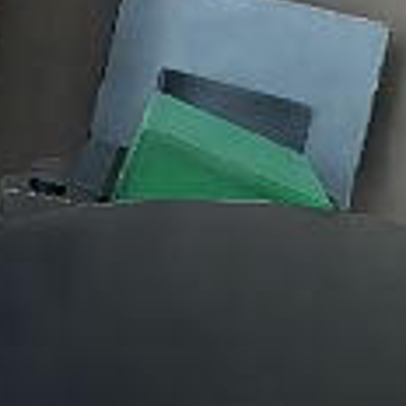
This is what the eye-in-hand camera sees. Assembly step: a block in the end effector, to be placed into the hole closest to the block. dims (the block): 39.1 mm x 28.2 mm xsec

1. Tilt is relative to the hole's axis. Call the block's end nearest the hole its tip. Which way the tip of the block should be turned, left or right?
It should be turned to the right.
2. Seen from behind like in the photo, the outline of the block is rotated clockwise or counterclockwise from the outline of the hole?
clockwise
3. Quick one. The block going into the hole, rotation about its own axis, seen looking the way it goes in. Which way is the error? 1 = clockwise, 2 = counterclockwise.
1
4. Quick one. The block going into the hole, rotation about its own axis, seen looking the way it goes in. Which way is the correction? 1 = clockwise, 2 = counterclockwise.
2
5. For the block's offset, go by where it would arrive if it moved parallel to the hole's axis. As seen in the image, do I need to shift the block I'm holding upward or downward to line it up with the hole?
upward
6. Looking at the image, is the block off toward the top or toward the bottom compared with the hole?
It's off toward the bottom of the image.
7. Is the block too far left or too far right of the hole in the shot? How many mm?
Left, 2.4 mm
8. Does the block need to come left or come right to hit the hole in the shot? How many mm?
Right, 2.4 mm
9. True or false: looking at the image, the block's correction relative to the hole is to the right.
True
